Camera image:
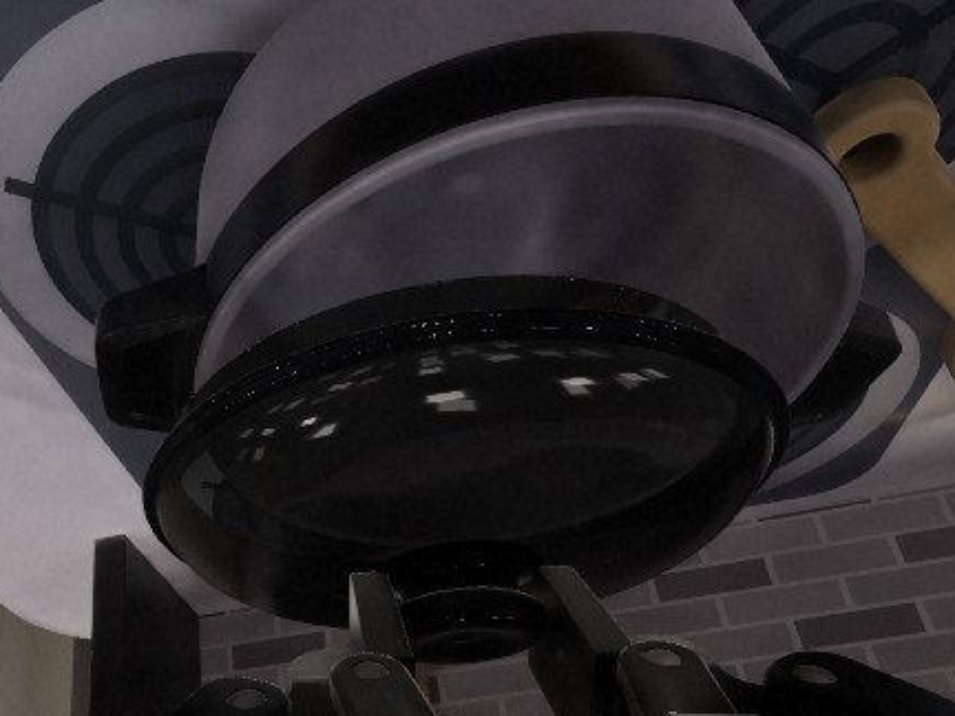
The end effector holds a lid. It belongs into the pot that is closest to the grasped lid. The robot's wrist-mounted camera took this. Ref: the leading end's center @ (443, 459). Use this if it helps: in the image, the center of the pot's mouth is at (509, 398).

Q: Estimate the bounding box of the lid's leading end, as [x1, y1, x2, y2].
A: [169, 275, 742, 562]
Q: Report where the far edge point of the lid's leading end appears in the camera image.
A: (473, 556)
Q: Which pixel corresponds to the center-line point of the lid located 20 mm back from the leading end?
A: (454, 550)
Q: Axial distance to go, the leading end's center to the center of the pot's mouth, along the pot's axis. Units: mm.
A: 8.0 mm
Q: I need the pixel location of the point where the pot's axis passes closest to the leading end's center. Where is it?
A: (516, 431)
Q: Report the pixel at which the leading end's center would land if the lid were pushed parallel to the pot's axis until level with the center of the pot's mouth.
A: (437, 427)
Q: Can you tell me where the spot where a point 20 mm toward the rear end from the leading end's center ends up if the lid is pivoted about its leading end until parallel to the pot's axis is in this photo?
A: (459, 546)
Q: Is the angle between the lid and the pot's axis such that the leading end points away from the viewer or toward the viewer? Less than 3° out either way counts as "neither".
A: toward
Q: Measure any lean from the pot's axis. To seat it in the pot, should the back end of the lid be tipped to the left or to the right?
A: right
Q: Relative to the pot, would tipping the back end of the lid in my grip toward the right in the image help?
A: Yes
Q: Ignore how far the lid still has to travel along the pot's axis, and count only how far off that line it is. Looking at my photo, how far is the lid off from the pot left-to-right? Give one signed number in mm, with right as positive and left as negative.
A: -14.8 mm
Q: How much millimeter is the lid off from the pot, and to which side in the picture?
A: 14.8 mm to the left
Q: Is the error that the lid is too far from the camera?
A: Yes
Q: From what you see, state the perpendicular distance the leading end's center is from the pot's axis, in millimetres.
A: 15.3
